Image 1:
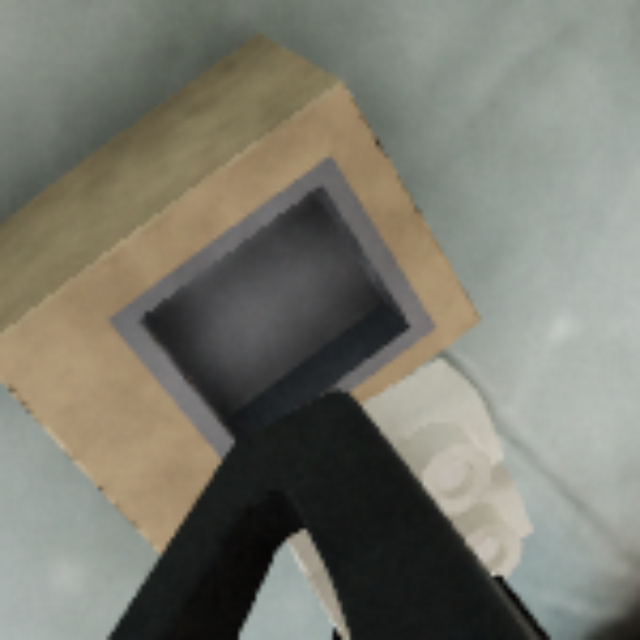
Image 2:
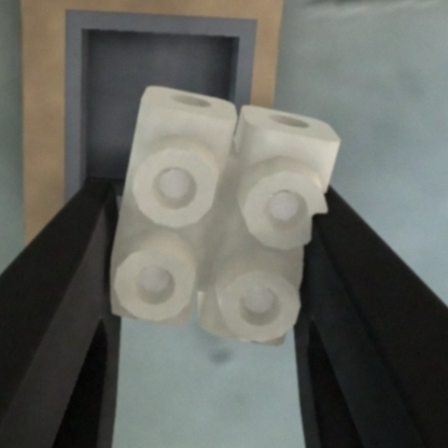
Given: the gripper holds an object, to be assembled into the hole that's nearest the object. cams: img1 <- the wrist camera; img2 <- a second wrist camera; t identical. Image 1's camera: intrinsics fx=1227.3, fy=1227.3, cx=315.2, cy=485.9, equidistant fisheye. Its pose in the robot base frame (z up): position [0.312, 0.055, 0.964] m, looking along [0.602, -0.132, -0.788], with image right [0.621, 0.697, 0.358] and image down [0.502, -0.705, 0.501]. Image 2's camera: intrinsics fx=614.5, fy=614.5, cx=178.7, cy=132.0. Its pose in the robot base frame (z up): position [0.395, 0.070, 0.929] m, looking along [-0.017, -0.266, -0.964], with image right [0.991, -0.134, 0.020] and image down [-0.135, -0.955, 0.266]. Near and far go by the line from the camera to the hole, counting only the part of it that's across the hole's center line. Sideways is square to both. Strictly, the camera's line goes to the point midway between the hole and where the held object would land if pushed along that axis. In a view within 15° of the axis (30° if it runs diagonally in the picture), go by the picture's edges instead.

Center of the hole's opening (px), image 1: (280, 323)
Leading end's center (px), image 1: (374, 480)
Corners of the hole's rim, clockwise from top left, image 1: (138, 320), (322, 184), (411, 327), (243, 452)
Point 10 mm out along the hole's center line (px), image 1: (309, 356)
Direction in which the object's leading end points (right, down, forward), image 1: [-0.34, -0.46, 0.82]
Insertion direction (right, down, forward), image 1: [-0.36, -0.50, 0.79]
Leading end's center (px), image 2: (215, 196)
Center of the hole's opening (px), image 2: (157, 118)
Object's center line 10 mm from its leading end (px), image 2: (217, 230)
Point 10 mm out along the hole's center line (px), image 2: (156, 135)
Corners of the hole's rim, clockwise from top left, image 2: (81, 28), (239, 36), (226, 200), (79, 194)
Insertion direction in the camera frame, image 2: [-0.02, -0.27, 0.96]
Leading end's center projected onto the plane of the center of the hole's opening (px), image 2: (202, 137)
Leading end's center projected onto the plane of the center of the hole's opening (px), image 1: (292, 377)
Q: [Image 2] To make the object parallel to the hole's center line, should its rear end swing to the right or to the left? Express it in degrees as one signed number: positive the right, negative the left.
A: 3
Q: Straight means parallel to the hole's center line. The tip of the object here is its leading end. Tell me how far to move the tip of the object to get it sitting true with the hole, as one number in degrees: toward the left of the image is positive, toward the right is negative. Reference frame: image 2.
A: 3°
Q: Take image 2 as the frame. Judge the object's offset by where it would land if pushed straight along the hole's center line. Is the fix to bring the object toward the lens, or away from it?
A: Toward the lens, 4 mm.
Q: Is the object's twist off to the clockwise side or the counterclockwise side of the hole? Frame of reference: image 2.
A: clockwise
